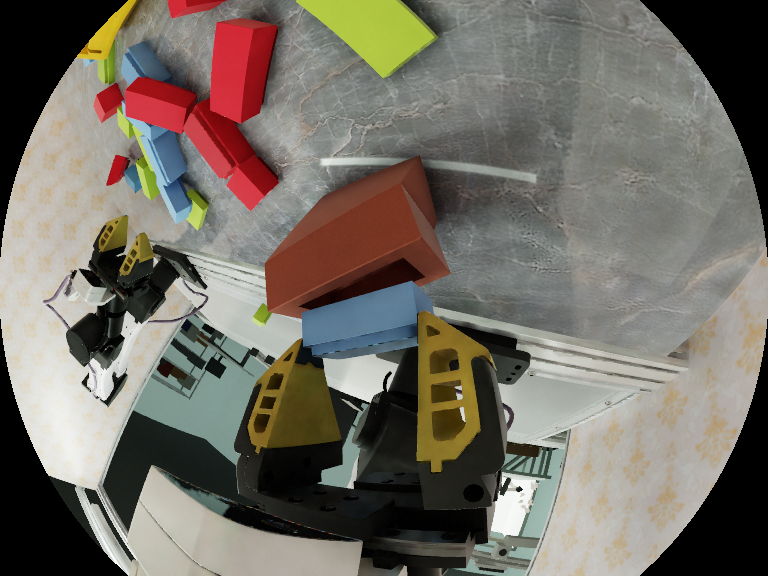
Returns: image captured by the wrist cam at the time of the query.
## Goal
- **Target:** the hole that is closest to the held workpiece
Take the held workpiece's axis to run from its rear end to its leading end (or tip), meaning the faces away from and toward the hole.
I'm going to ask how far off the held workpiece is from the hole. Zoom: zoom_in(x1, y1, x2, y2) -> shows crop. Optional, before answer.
zoom_in(270, 220, 480, 430)
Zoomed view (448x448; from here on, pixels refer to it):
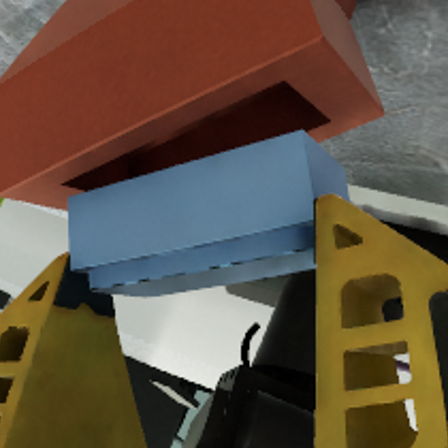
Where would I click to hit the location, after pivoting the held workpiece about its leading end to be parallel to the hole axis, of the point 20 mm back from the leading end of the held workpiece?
(223, 260)
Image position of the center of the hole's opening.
(195, 153)
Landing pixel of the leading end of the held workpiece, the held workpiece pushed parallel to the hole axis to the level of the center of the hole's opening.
(197, 153)
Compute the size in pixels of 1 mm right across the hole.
3.9
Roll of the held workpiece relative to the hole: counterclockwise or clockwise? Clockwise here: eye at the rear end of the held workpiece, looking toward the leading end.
clockwise
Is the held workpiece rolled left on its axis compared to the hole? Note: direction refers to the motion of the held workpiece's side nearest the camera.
no
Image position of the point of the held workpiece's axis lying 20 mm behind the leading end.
(213, 261)
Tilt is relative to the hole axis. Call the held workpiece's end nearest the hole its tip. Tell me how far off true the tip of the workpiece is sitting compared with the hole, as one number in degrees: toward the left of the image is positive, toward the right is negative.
-7°
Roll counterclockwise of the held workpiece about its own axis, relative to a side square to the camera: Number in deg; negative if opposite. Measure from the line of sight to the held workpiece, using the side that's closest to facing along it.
27
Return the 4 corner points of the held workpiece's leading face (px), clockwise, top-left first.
(66, 196), (302, 128), (344, 167), (138, 219)
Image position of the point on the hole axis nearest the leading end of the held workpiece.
(202, 183)
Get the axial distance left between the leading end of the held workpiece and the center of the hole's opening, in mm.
8 mm
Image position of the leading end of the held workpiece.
(204, 182)
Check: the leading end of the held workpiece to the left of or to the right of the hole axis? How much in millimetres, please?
right, 1 mm
